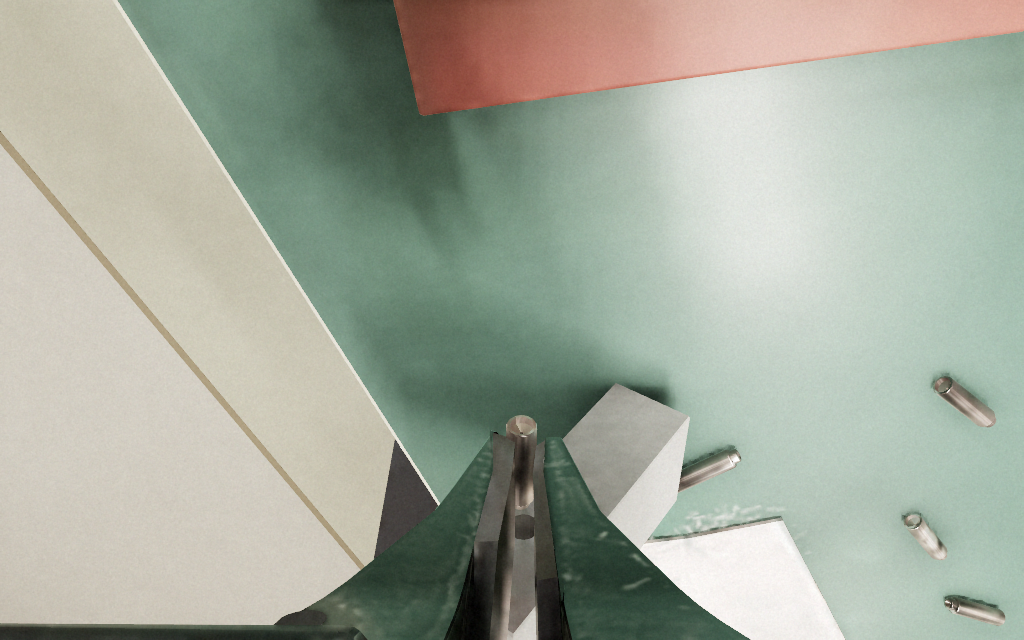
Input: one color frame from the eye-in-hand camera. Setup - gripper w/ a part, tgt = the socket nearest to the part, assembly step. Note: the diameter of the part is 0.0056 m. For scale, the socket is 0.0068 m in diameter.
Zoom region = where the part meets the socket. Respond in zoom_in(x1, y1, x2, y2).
zoom_in(360, 320, 680, 640)
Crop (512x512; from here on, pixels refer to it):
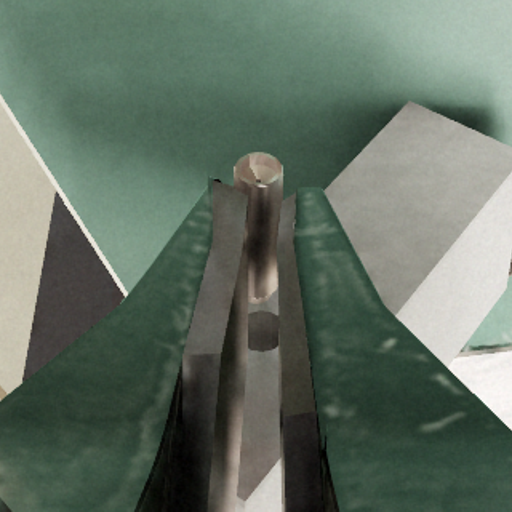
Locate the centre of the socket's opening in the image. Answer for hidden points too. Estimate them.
(261, 330)
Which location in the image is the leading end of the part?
(256, 293)
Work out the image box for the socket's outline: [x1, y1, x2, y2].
[236, 311, 286, 351]
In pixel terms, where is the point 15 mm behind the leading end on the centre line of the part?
(257, 206)
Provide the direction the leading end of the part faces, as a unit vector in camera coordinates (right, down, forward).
[-0.01, 0.79, 0.61]
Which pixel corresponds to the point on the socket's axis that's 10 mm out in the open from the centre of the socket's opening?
(261, 281)
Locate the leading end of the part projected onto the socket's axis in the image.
(260, 236)
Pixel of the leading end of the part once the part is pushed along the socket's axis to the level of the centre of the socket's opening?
(257, 387)
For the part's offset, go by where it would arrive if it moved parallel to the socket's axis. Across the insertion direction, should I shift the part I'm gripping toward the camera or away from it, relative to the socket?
I should shift it away from the camera.
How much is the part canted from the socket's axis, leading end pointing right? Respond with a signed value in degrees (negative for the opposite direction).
-1
